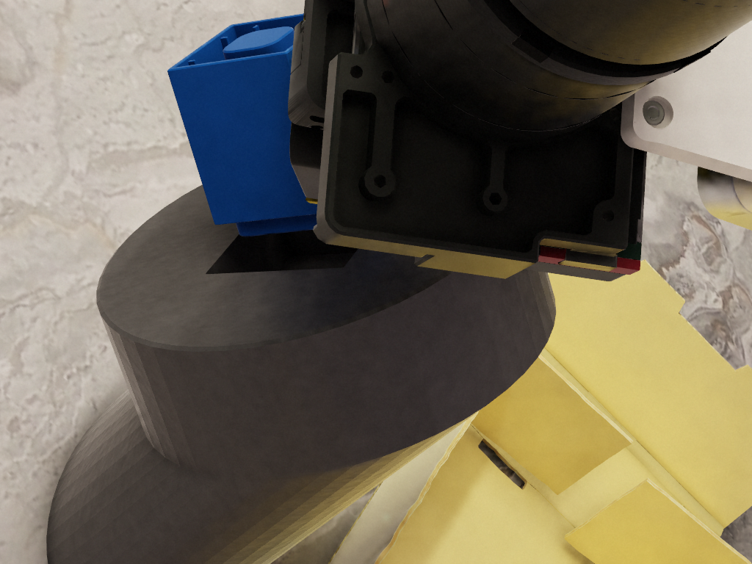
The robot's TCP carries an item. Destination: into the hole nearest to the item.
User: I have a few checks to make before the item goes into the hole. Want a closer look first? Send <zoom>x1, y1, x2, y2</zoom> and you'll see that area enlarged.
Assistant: <zoom>80, 60, 420, 400</zoom>
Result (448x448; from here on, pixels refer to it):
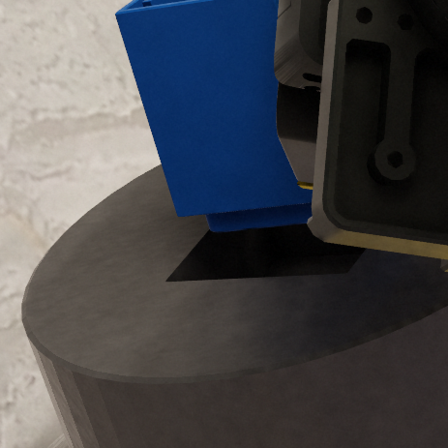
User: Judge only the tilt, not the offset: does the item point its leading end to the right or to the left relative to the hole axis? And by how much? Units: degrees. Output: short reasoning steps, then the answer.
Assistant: Leading end at (301, 198)
30 mm back along its center line: (254, 40)
If it were straight, that would be at (251, 48)
The difference has a component of 4.8 px to the right
At about 5.77 px/mm, that's 4.8 / 5.77 = 0.8 mm
Its rear end leans asin(0.8 / 30) = 2° that way, so its leading end points to the left
Answer: 2° left
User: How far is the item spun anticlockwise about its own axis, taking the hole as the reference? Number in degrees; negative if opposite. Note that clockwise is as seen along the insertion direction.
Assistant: 1
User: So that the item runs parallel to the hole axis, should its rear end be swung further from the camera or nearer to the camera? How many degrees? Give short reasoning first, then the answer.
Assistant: Leading end at (301, 198)
30 mm back along its center line: (254, 40)
If it were straight, that would be at (251, 48)
The difference has a component of 7.9 px further from the camera
At about 2.1 px/mm, that's 7.9 / 2.1 = 3.8 mm
Its rear end leans asin(3.8 / 30) = 7° that way, so its leading end points nearer to the camera
Answer: 7° nearer
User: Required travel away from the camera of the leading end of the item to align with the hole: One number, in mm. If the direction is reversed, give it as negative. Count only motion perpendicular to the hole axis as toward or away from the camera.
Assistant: -1.9
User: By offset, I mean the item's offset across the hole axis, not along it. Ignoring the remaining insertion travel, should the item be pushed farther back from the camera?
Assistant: No.
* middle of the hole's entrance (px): (297, 224)
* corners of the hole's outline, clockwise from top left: (251, 179), (428, 168), (347, 273), (164, 282)
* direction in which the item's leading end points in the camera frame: [0.26, 0.91, 0.32]
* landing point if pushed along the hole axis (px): (307, 216)
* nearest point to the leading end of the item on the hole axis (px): (291, 206)
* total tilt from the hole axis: 7°
